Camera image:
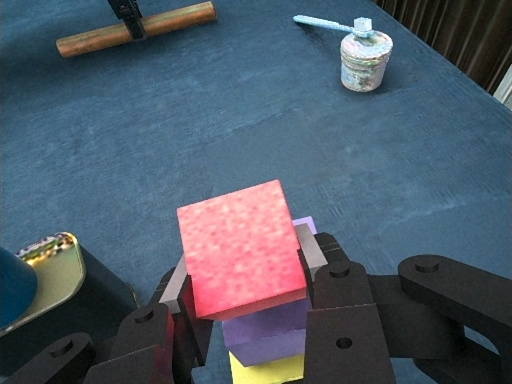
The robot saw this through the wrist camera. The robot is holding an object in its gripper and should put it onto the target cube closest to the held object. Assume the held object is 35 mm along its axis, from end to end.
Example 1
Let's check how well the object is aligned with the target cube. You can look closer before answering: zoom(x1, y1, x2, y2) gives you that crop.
zoom(70, 94, 360, 384)
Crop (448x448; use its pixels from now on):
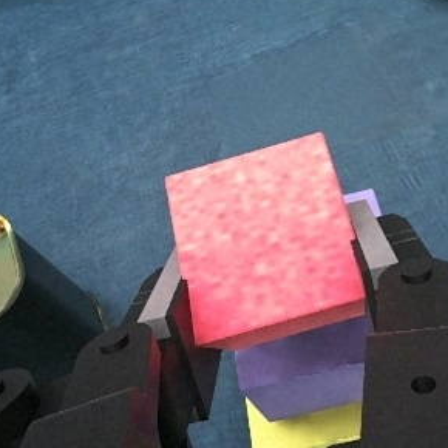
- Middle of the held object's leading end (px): [285, 263]
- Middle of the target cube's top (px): [312, 279]
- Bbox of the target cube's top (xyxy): [217, 187, 428, 392]
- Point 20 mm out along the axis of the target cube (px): [306, 249]
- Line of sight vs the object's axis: 12.5°
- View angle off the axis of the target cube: 22.5°
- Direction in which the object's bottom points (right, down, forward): [0.13, 0.37, 0.92]
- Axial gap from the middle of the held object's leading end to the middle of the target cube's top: 16.4 mm
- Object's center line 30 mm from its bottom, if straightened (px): [267, 205]
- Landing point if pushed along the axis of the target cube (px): [292, 286]

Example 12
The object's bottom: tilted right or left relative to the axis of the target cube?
Right

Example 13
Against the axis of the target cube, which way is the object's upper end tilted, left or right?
Left

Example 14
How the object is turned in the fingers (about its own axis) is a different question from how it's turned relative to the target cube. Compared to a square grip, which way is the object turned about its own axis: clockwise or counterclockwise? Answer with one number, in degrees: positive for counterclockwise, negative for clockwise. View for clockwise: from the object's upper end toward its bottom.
2.9

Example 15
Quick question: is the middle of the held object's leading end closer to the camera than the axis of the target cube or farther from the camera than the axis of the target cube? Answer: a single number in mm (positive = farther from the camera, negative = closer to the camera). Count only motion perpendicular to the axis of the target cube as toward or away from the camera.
-0.5

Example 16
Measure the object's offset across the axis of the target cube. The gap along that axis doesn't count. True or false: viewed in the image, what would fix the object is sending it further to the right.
True

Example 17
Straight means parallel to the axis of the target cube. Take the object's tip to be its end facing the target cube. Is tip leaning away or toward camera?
away

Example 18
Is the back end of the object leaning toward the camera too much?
Yes

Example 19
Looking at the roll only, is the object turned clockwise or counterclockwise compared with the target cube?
Counterclockwise

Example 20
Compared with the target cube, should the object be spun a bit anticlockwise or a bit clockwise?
clockwise
